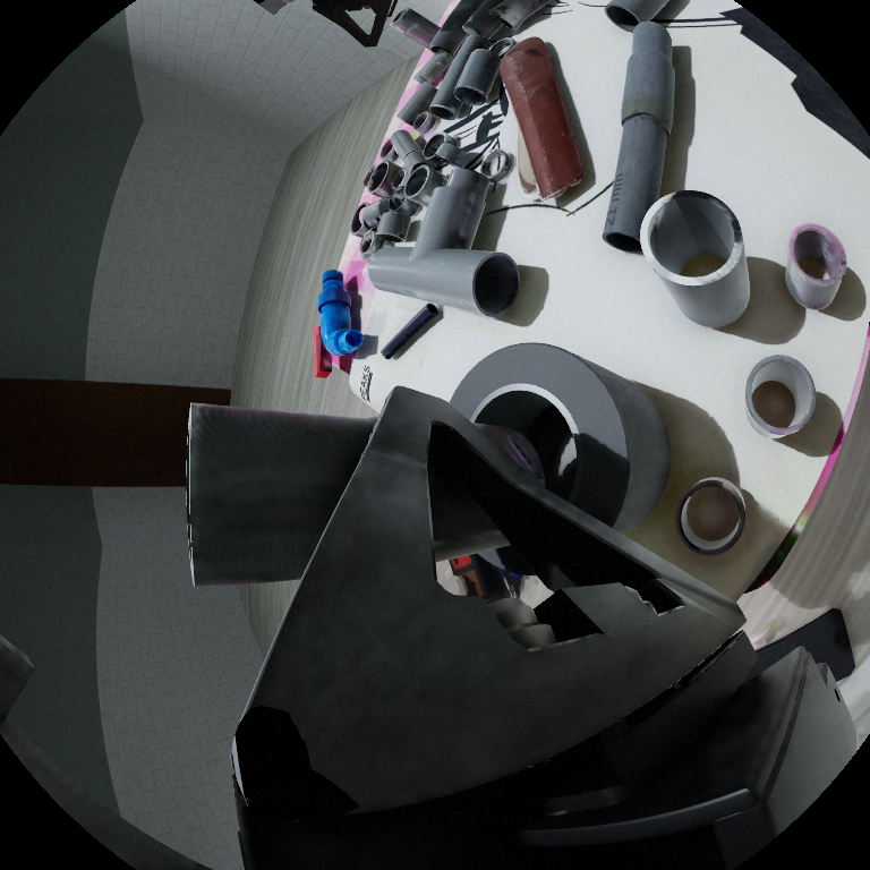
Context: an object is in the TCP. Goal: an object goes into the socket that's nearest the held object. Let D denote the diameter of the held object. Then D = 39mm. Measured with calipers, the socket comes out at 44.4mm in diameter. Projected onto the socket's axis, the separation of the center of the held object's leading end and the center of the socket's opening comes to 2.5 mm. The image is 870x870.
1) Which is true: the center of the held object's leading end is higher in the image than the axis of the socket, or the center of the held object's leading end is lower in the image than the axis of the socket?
lower
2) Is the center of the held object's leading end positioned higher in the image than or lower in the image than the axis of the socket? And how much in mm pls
lower, 7.9 mm
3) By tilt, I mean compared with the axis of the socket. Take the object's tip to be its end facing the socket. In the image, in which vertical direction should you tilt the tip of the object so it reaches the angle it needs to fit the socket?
Up
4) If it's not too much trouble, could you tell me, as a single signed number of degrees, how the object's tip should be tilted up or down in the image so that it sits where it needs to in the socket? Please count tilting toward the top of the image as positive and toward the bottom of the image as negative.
+2°
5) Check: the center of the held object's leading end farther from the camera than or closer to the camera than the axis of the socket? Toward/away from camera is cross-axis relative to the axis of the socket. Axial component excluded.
farther
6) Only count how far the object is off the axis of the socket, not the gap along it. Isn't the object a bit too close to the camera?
No
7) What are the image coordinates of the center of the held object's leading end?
(496, 486)
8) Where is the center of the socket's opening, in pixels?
(515, 459)
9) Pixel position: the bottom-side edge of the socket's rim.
(520, 529)
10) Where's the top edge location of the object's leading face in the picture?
(492, 426)
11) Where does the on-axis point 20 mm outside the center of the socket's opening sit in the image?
(473, 461)
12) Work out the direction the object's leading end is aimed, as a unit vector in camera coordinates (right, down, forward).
[0.76, 0.06, 0.65]
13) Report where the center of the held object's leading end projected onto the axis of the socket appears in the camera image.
(510, 460)
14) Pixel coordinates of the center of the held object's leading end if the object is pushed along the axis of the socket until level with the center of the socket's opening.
(501, 485)
